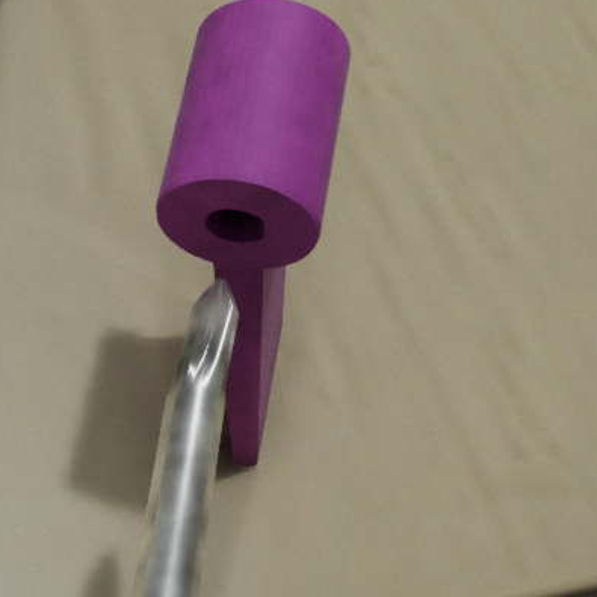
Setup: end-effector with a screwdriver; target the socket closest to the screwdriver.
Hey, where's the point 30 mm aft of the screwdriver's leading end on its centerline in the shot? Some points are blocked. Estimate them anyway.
(180, 528)
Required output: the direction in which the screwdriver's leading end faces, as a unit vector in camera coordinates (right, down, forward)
[0.24, -0.73, 0.64]
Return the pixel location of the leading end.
(220, 281)
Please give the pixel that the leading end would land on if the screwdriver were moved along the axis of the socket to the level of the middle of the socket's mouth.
(232, 225)
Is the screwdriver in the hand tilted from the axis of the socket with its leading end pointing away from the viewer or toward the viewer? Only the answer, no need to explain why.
Away
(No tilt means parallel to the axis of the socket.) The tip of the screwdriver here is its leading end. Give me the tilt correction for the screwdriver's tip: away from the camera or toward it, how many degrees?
Toward the camera, 12°
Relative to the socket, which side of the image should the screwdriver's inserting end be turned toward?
Right
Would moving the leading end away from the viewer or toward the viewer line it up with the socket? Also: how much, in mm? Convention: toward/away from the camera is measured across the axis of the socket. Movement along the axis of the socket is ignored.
Away, 0.1 mm
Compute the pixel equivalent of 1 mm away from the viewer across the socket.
5.1
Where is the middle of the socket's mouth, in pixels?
(236, 226)
